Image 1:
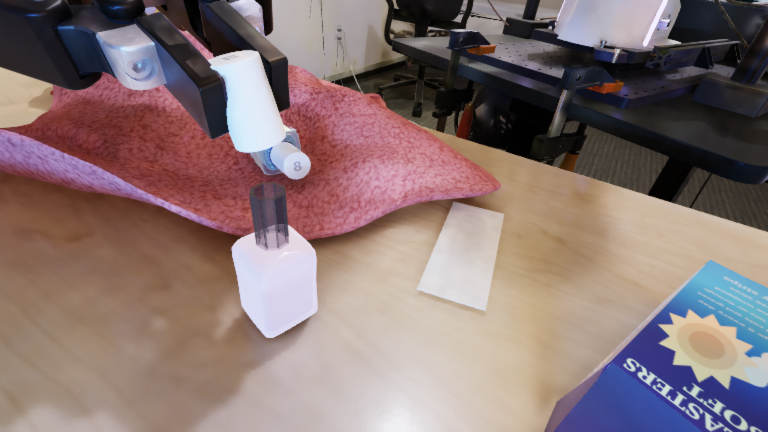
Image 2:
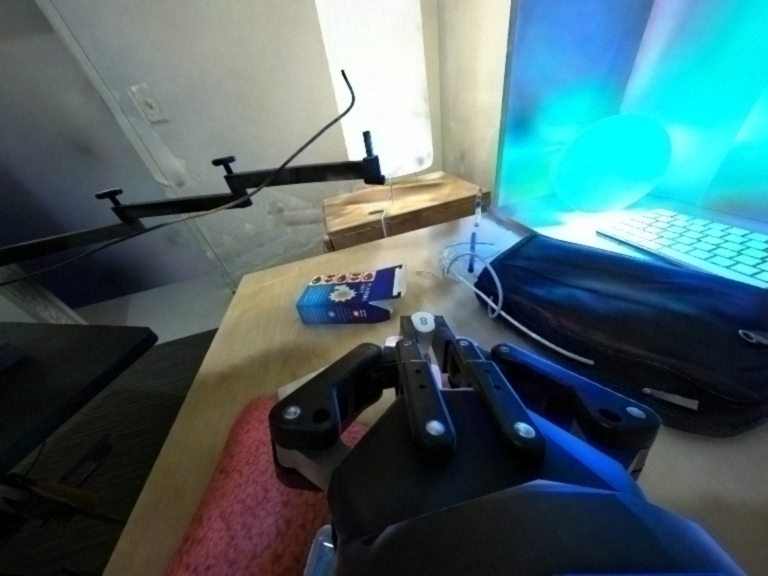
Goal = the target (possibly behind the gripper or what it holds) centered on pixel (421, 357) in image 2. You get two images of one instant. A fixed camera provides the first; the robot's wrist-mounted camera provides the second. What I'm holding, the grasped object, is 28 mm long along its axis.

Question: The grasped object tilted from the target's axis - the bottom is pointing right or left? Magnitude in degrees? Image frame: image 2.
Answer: 11° left
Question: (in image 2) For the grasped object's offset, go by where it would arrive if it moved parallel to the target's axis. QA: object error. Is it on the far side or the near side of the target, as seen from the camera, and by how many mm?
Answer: Near side, 2.6 mm
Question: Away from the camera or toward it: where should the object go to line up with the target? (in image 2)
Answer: Away from it
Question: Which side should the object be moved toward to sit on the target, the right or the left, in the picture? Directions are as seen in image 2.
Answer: right
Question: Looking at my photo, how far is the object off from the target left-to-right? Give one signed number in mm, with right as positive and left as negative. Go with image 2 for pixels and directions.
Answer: -0.9 mm
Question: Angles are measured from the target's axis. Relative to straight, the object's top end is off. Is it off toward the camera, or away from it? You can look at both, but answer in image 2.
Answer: toward
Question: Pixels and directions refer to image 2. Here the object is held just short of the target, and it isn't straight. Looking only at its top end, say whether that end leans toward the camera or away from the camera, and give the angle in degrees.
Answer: Toward the camera, 8°
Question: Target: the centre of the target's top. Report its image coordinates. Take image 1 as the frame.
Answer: [267, 190]
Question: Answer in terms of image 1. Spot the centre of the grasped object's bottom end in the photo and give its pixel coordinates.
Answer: [261, 140]
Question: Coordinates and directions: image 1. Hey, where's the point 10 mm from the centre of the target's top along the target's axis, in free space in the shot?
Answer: [265, 166]
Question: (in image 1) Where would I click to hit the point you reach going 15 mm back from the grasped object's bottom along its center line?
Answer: [245, 98]
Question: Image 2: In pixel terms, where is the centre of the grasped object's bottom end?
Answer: [418, 344]
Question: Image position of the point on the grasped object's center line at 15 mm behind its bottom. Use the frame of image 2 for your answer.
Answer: [421, 332]
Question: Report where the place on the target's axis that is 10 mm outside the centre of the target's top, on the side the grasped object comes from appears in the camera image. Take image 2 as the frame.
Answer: [420, 349]
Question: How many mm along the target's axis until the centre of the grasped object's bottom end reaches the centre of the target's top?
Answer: 18.9 mm
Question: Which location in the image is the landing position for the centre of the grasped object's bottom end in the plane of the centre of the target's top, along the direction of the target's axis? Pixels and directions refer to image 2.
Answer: [421, 360]
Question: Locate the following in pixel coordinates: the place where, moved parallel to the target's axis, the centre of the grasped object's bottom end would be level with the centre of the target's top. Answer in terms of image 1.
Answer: [266, 187]
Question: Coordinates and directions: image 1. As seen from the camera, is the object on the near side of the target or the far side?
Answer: far
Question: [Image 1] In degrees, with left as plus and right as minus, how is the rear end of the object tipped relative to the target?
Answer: +13°
